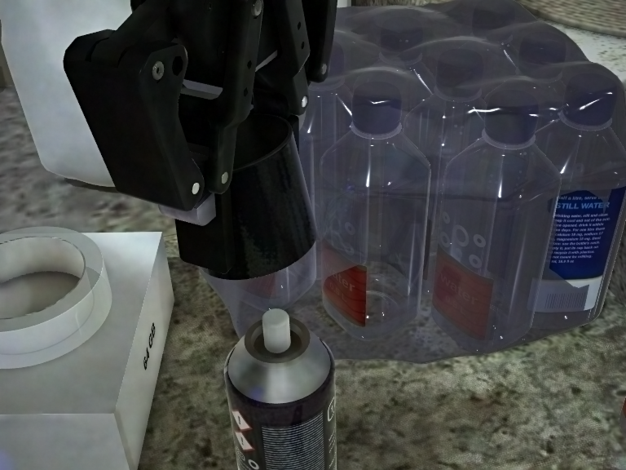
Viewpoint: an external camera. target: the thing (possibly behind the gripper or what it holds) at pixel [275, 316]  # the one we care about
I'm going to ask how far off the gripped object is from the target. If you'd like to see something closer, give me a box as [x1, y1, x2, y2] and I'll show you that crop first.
[120, 110, 360, 350]
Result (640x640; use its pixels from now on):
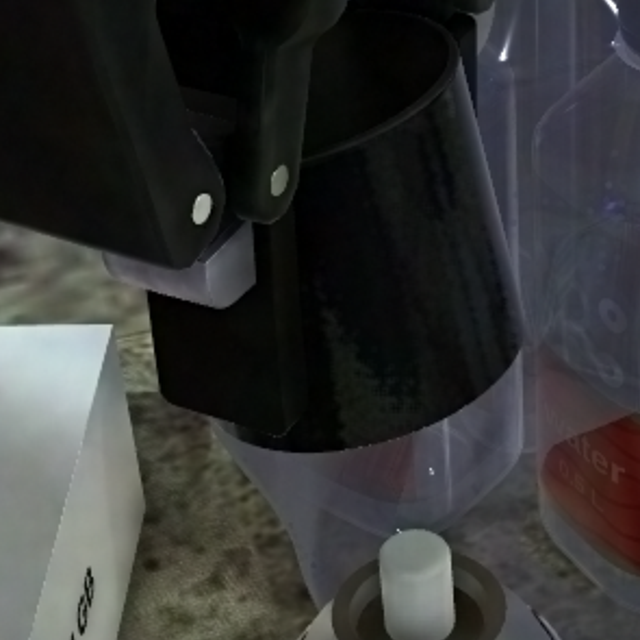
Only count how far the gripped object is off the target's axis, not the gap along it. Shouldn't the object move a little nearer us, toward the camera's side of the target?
Yes
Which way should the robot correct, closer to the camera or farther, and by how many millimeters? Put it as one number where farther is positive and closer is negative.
-6 mm
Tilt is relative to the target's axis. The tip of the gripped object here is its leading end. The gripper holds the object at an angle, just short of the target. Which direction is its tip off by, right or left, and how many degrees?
Right, 10 degrees
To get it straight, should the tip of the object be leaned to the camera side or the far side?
Lean it 6° to the far side.
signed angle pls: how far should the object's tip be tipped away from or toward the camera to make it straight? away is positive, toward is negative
+6°
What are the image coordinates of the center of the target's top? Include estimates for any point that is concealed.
(414, 549)
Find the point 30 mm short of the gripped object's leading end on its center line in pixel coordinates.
(316, 188)
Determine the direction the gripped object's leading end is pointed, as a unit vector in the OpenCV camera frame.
[0.20, 0.83, 0.52]
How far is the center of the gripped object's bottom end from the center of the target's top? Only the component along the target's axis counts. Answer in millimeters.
37 mm
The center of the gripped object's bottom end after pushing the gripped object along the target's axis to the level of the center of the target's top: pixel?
(379, 527)
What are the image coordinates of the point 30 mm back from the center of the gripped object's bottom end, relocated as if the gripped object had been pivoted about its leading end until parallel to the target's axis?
(350, 195)
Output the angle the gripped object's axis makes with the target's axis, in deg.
12 deg
